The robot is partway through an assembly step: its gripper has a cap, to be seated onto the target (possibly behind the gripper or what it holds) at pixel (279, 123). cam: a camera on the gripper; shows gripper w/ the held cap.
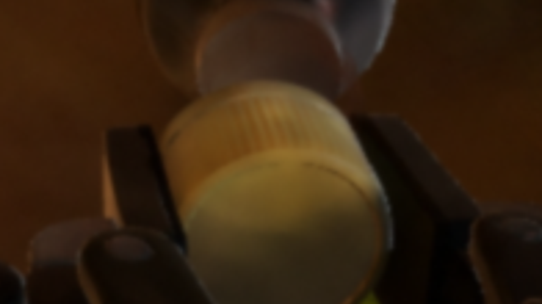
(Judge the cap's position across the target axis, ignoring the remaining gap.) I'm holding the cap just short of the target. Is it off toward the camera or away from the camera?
It's off away from the camera.

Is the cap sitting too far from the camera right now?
Yes

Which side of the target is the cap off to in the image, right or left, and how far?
Left, 4.8 mm

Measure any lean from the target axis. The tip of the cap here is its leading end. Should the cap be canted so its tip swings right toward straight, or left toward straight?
Right

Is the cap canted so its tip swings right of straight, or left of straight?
Left

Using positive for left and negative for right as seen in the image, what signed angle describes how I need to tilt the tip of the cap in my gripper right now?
-9°
